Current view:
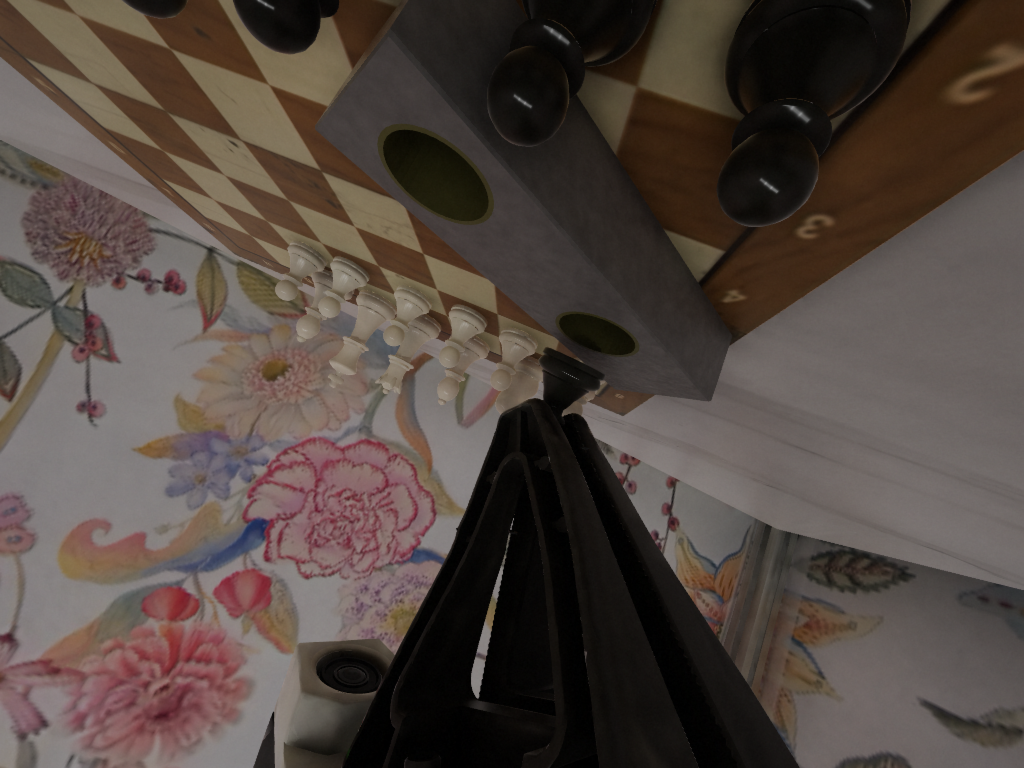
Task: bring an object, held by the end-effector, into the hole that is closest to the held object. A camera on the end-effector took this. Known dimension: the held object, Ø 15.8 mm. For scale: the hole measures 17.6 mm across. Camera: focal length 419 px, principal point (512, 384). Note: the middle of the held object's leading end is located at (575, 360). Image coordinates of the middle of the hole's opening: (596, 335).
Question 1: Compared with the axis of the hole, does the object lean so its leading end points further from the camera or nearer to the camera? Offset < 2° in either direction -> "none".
nearer
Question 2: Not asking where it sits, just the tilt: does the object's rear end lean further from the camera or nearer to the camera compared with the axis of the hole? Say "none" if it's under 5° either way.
further
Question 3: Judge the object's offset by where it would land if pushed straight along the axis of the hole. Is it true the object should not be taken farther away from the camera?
Yes
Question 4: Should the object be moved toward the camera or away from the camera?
toward the camera
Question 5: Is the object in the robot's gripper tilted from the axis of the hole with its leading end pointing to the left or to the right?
right
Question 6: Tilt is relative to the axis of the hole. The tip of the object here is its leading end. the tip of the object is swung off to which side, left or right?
right
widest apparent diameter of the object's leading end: 68 px
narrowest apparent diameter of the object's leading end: 2 px
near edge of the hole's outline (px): (603, 319)
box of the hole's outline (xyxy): [559, 314, 635, 355]
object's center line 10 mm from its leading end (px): (556, 398)
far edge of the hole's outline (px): (590, 348)
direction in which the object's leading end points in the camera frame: [0.43, -0.90, -0.09]
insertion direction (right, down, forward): [0.40, -0.89, 0.22]
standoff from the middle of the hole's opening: 5 mm
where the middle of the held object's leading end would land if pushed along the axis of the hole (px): (583, 342)
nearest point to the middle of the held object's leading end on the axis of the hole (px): (588, 354)
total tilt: 18°
